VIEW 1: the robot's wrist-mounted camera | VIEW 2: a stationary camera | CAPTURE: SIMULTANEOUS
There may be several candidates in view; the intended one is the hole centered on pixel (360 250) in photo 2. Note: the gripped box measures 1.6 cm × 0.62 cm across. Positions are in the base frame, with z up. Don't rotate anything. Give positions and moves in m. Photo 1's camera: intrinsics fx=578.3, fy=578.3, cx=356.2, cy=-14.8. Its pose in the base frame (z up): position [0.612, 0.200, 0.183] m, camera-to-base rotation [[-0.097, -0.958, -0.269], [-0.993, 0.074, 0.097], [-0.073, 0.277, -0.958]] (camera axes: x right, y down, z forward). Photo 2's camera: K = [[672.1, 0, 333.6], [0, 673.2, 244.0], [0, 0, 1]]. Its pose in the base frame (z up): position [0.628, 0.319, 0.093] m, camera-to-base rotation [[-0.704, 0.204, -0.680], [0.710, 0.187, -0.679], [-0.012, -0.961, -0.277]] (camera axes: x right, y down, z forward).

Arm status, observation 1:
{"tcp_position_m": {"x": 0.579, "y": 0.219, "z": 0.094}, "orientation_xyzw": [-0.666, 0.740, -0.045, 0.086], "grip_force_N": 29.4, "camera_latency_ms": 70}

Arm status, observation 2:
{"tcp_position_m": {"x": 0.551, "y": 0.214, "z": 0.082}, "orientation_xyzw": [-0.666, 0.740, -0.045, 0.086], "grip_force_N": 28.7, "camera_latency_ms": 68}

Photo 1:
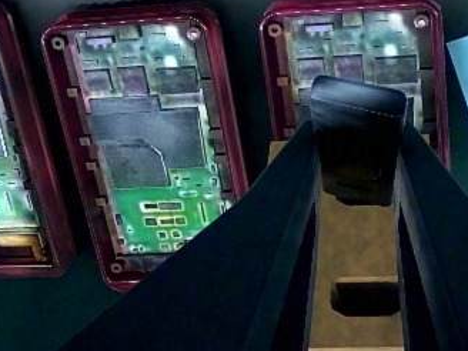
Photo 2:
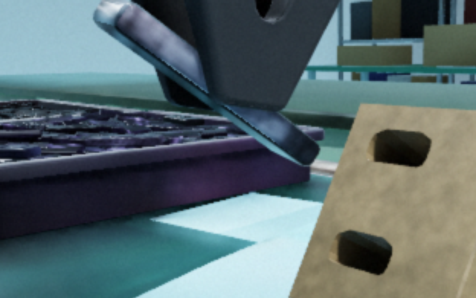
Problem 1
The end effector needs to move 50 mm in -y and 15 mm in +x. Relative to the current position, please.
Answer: {"x": 0.015, "y": -0.050, "z": 0.000}
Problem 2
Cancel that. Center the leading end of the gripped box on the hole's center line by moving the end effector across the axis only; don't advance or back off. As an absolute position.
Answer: {"x": 0.558, "y": 0.215, "z": 0.071}
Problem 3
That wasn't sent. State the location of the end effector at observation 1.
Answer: {"x": 0.579, "y": 0.219, "z": 0.094}
